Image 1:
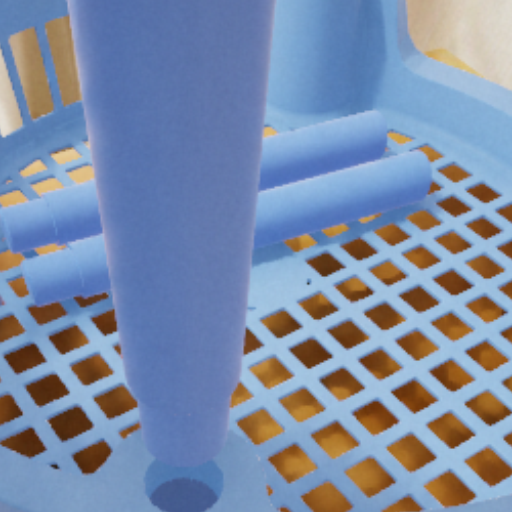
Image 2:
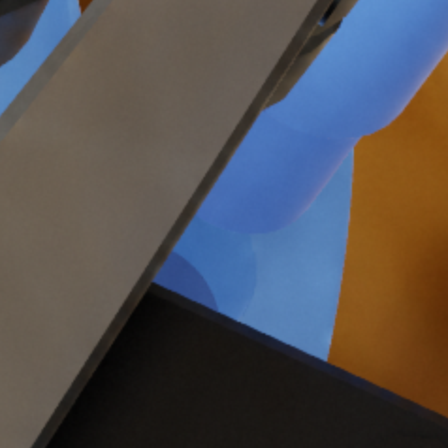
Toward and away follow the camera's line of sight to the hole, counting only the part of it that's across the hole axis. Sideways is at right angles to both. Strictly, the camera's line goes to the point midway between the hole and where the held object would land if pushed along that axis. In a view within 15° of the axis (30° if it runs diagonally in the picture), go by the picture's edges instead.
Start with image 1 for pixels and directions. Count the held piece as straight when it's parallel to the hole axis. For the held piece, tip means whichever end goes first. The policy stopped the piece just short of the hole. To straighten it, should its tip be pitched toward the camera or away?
Its tip should be pitched toward the camera.
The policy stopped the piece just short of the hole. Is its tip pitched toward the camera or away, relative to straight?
Its tip is pitched away from the camera.
